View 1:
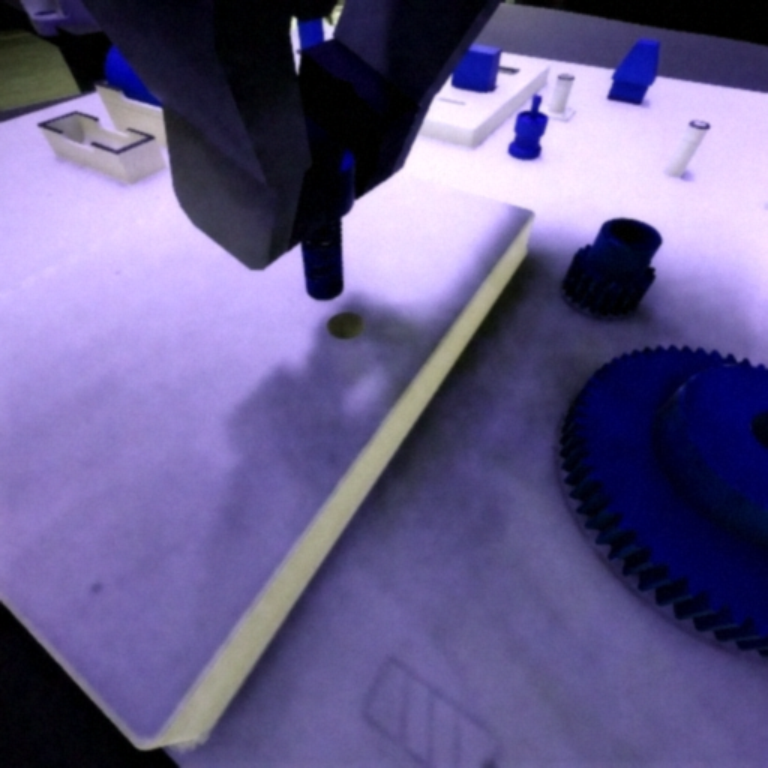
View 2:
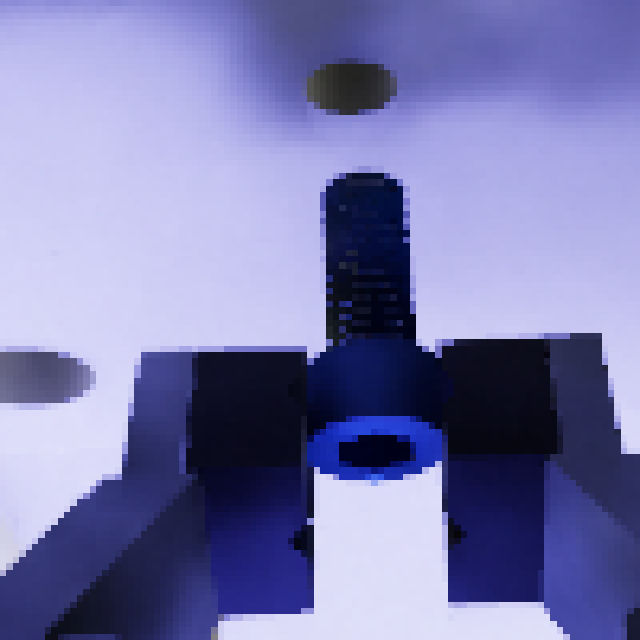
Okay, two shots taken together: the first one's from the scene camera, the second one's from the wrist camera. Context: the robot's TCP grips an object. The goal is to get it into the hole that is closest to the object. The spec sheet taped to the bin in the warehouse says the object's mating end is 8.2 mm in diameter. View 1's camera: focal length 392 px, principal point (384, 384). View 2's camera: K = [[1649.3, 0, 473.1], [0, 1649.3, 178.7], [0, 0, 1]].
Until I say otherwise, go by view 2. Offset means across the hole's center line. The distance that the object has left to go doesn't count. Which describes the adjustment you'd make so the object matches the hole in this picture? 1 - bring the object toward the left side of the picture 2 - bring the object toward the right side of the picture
1

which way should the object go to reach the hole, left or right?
left

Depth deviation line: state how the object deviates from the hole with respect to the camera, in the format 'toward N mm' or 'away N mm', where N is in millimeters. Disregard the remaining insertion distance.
away 4.4 mm

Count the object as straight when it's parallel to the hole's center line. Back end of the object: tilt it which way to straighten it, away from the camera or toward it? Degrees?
Away from the camera, 4°
